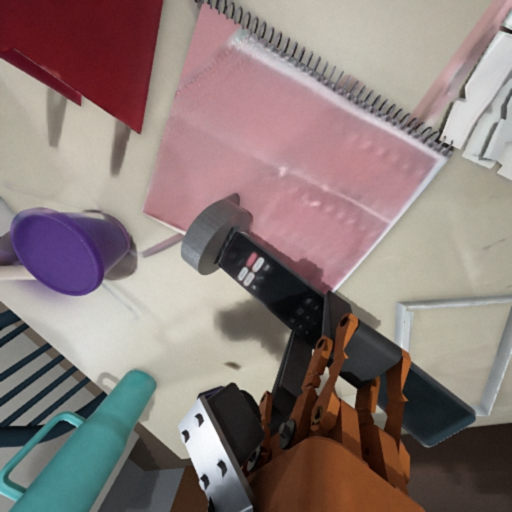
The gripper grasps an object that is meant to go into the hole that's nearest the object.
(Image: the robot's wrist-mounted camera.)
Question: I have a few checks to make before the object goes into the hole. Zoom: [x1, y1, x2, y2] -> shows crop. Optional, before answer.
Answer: [180, 210, 330, 360]
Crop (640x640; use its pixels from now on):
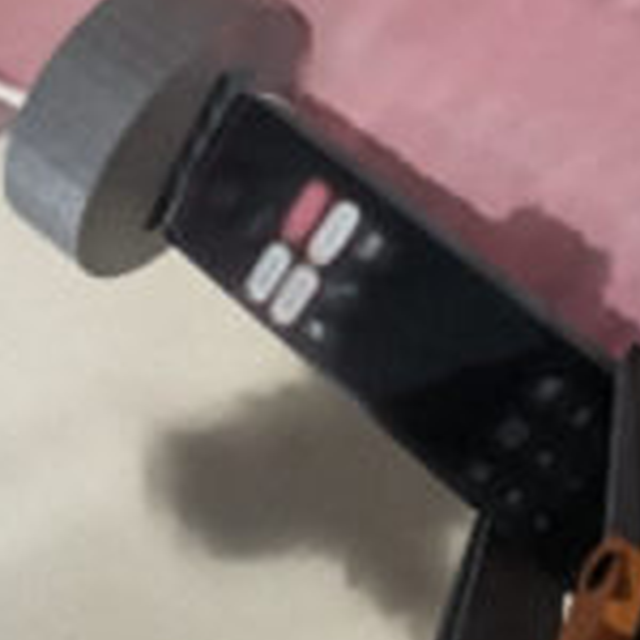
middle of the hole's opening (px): (199, 150)
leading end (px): (210, 159)
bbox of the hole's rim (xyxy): [139, 63, 260, 235]
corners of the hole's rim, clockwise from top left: (219, 72), (260, 63), (182, 215), (139, 235)
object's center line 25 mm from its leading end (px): (286, 221)
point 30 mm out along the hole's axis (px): (294, 222)
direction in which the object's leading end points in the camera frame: [-0.75, -0.60, 0.27]
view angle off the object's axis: 67°
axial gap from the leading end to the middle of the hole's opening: 4 mm
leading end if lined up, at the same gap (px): (211, 159)
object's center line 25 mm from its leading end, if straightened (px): (290, 219)
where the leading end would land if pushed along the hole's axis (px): (198, 150)
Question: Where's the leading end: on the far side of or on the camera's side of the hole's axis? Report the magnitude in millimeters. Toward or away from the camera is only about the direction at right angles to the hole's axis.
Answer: Hard to tell from this view: probably between 11 mm to the camera's side and 2 mm to the far side. I'd look again from closer, or from another side.
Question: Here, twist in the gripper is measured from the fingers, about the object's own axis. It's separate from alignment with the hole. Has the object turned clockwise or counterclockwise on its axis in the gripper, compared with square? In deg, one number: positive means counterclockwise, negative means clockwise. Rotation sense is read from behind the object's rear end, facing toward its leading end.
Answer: -5
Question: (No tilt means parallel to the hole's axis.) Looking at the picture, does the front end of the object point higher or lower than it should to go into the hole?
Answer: higher
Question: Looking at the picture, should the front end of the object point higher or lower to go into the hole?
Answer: lower
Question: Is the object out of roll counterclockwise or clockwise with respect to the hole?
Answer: clockwise
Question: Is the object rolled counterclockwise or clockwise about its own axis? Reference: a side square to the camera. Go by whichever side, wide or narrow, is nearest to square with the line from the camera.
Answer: counterclockwise
